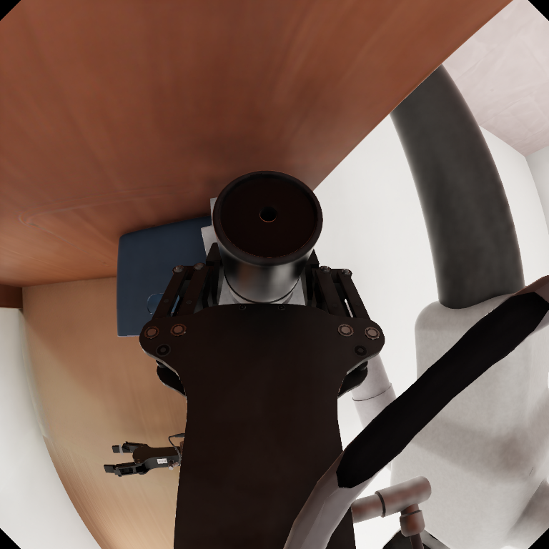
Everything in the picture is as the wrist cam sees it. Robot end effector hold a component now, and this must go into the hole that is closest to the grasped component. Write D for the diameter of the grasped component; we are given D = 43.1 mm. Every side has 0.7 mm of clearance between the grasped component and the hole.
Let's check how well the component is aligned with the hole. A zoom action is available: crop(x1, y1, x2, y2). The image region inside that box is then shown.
crop(110, 160, 370, 420)
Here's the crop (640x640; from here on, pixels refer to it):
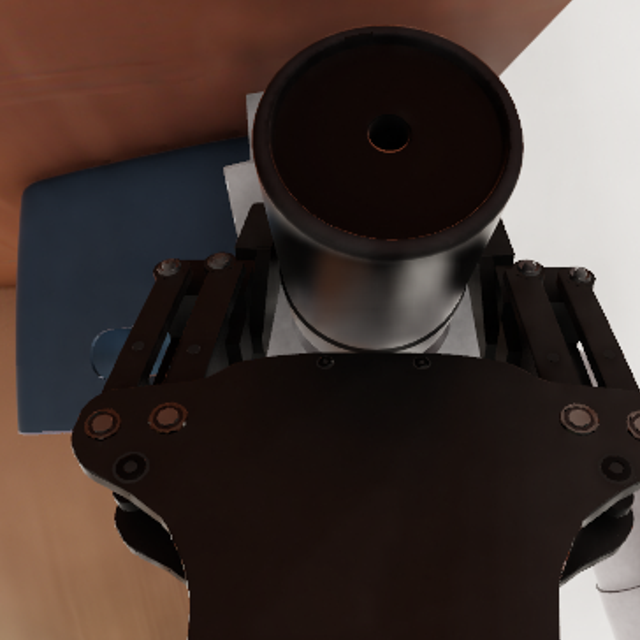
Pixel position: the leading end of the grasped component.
(371, 284)
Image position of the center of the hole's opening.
(371, 304)
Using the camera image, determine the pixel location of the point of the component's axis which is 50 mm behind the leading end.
(381, 199)
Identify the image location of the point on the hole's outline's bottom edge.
(372, 384)
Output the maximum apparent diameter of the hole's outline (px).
165 px
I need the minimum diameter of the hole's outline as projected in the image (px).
162 px
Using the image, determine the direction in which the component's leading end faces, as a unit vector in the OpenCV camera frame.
[-0.08, 0.30, 0.95]
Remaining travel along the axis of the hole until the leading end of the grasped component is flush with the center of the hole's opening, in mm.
Can't tell exactly when looking along the axis: roughly 0 to 14 mm. A side view would settle it.
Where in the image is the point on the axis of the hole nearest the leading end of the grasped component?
(370, 310)
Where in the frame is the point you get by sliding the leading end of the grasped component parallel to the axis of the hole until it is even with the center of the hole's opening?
(372, 279)
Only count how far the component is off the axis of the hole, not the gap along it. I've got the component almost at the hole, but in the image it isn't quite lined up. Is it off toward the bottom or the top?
top
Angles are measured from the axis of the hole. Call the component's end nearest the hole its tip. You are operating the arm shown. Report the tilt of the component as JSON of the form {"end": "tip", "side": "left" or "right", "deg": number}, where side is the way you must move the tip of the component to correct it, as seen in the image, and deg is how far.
{"end": "tip", "side": "right", "deg": 3}
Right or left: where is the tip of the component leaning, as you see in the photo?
left
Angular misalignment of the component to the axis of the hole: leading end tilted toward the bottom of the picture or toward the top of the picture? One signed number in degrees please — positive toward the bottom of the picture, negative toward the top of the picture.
25
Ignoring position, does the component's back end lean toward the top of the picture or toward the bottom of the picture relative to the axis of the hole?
up
